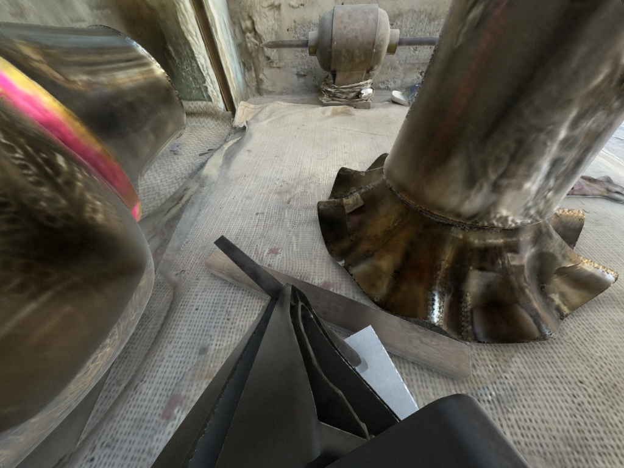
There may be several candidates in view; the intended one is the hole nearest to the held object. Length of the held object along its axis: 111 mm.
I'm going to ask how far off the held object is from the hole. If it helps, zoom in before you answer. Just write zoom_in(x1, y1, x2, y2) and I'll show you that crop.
zoom_in(310, 310, 410, 410)
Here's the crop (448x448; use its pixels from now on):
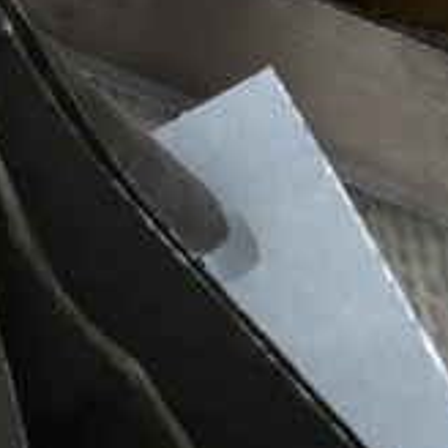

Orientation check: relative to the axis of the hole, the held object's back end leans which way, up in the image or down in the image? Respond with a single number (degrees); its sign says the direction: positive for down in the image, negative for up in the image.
-8

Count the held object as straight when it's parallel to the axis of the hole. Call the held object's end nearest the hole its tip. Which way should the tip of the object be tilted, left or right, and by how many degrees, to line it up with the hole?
Left, 12 degrees

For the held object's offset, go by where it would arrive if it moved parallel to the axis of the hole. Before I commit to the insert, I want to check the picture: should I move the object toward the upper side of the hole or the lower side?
Move it toward the upper side in the picture.

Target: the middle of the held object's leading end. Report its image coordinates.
(209, 228)

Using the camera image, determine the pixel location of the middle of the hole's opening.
(228, 247)

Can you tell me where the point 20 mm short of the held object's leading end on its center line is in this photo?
(127, 157)

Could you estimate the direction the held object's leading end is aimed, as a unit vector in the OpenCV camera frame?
[0.62, 0.70, 0.35]

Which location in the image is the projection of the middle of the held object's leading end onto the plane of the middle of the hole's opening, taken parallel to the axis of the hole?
(236, 260)

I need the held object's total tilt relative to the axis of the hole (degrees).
15 degrees
